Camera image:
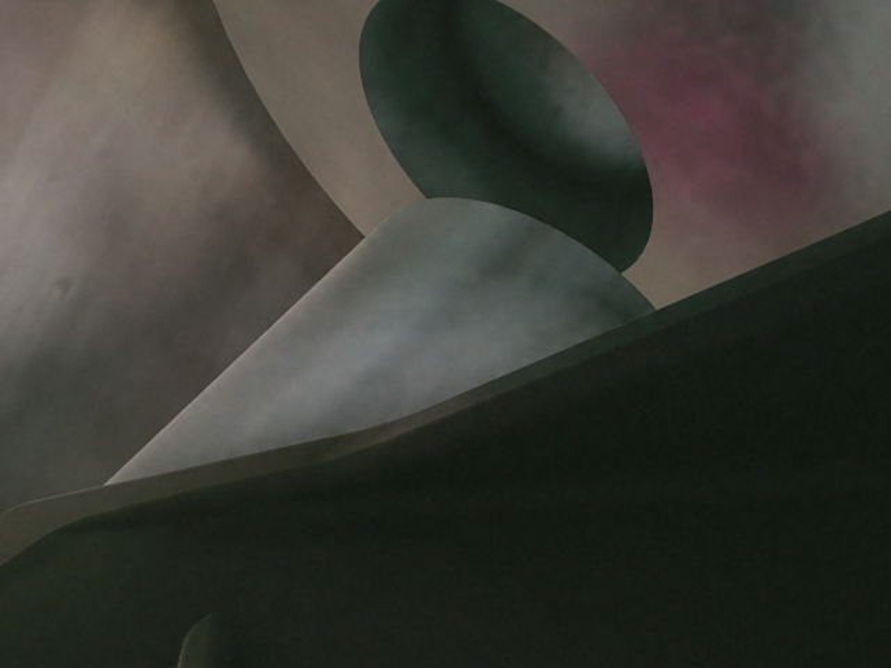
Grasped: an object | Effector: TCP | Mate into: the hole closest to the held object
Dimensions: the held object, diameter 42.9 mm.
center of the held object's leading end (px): x=525, y=353
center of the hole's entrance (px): x=494, y=152
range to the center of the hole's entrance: 9.6 cm
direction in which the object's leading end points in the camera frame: [0.57, -0.65, 0.50]
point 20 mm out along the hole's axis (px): x=390, y=262
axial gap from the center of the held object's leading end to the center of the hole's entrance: 18.6 mm
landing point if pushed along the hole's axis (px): x=613, y=243

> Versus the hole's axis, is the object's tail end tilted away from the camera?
no

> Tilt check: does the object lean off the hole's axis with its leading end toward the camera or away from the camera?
away
